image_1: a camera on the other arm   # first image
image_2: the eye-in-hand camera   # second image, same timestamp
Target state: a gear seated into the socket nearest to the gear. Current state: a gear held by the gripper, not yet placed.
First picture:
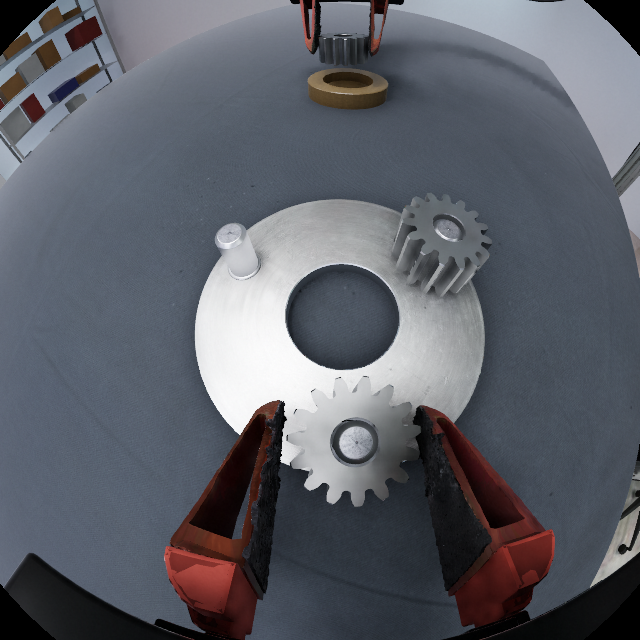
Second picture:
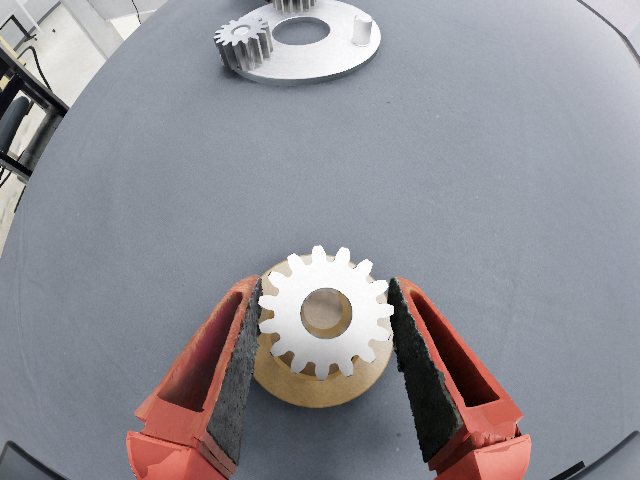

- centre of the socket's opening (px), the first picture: [348, 79]
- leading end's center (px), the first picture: [343, 60]
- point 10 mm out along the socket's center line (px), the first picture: [348, 70]
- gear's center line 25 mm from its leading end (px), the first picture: [343, 35]
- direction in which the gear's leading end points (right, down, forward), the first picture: [0.06, 0.41, 0.91]
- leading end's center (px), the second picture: [323, 309]
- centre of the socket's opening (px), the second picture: [315, 332]
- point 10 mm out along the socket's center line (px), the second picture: [315, 334]
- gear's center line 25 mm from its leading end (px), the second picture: [326, 313]
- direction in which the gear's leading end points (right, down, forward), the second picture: [-0.03, 0.20, 0.98]
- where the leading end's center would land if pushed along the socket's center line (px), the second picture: [323, 310]
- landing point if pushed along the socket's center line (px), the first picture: [343, 82]
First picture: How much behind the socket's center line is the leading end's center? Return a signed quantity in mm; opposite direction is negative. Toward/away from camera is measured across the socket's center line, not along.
-10.4
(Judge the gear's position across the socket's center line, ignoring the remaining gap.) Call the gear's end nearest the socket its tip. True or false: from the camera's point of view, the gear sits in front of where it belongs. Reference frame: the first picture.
True
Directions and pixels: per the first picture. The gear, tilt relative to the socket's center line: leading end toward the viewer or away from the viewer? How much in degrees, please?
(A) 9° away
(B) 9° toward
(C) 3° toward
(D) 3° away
C
